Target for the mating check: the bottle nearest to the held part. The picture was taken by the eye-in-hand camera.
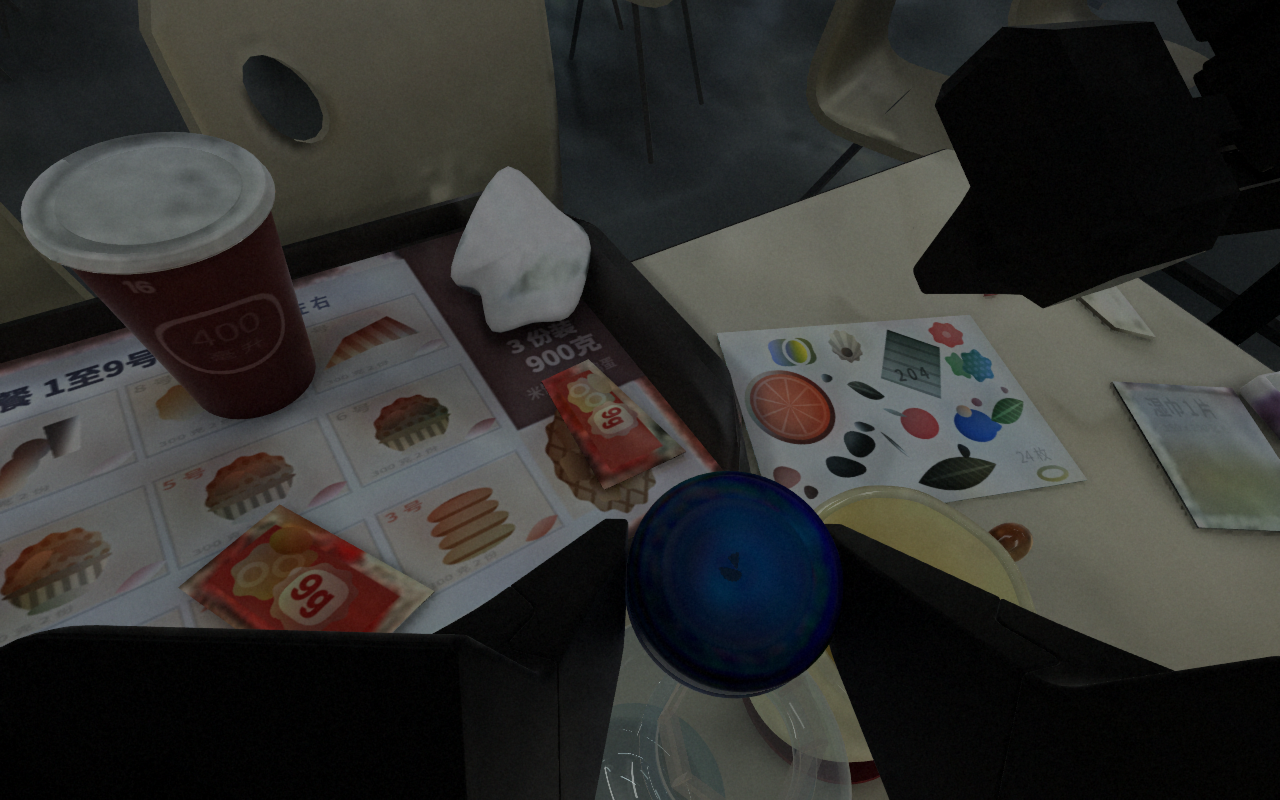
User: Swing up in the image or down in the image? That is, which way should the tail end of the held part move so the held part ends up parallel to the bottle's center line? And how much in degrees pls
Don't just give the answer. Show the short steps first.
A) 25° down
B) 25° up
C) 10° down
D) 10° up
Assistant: Leading end at x=723, y=590
10 mm back along its center line: x=731, y=578
If it were straight, that would be at x=739, y=567
The difference has a component of 10.7 px down in the image
At about 6.37 px/mm, that's 10.7 / 6.37 = 1.7 mm
Its tail end leans asin(1.7 / 10) = 10° that way, so its leading end points up in the image
Answer: D

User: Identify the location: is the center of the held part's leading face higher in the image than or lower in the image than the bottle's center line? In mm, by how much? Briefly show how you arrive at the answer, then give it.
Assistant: Leading end at x=723, y=590, bottle at x=748, y=724
Gap along the axis ≈ 14.2 mm
Pushed straight on, it lands at x=704, y=617
Its miss has a component of 106.5 px up in the image
Scale that way ≈ 6.03 px/mm
Offset = 106.5 / 6.03 = 17.7 mm
Answer: Higher, 17.7 mm

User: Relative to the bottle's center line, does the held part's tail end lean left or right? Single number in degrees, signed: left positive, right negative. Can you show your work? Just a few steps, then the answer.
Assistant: Leading end at x=723, y=590
10 mm back along its center line: x=731, y=578
If it were straight, that would be at x=739, y=567
The difference has a component of 8.0 px left
At about 6.4 px/mm, that's 8.0 / 6.4 = 1.2 mm
Its tail end leans asin(1.2 / 10) = 7° that way, so its leading end points right
Answer: 7
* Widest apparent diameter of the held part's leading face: 205 px
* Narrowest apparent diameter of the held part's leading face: 191 px
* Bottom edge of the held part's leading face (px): x=729, y=698
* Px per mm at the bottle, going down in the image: 6.6
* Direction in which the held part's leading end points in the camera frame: [-0.01, 0.46, 0.89]
